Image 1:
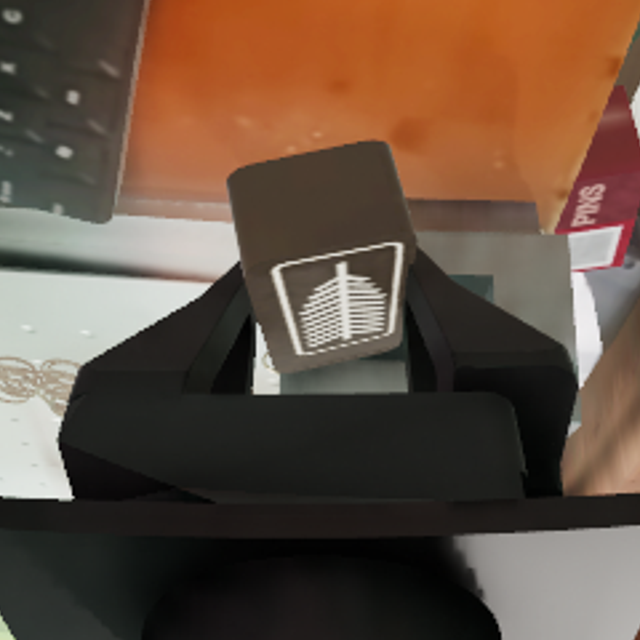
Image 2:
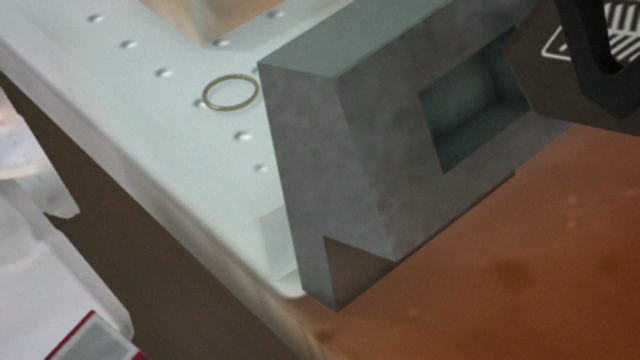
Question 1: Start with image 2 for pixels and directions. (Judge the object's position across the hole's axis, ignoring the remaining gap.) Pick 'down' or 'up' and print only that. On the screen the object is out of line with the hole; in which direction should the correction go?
down
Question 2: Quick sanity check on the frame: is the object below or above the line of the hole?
Above
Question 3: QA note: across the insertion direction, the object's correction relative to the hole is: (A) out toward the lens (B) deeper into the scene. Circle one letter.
A
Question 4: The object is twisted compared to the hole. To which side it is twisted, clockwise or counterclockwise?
Counterclockwise
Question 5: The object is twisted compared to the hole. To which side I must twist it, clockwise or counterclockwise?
Clockwise
